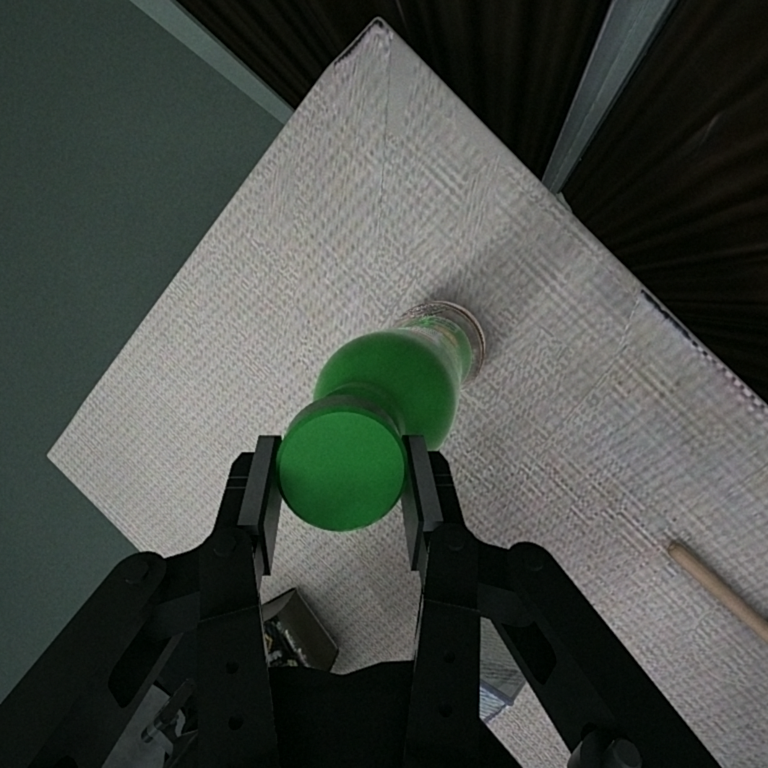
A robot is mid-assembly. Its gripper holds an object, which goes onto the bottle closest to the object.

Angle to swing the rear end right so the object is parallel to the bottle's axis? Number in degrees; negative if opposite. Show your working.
Leading end at (342, 452)
10 mm back along its center line: (342, 463)
If it were straight, that would be at (332, 463)
The difference has a component of 9.5 px right
At about 3.04 px/mm, that's 9.5 / 3.04 = 3.1 mm
Its rear end leans asin(3.1 / 10) = 18° that way, so its leading end points left
=> -18

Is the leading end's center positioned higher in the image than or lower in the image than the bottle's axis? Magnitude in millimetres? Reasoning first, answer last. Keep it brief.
Leading end at (342, 452), bottle at (351, 435)
Gap along the axis ≈ 10.1 mm
Pushed straight on, it lands at (351, 443)
Its miss has a component of 8.1 px toward the bottom of the picture
Scale that way ≈ 2.7 px/mm
Offset = 8.1 / 2.7 = 3.0 mm
=> Lower, 3.0 mm
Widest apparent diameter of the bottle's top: 94 px
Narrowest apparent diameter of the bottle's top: 85 px
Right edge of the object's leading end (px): (401, 451)
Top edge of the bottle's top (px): (350, 389)
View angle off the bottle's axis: 24°
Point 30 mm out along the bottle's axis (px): (321, 465)
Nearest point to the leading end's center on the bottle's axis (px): (342, 444)
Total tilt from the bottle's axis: 18°
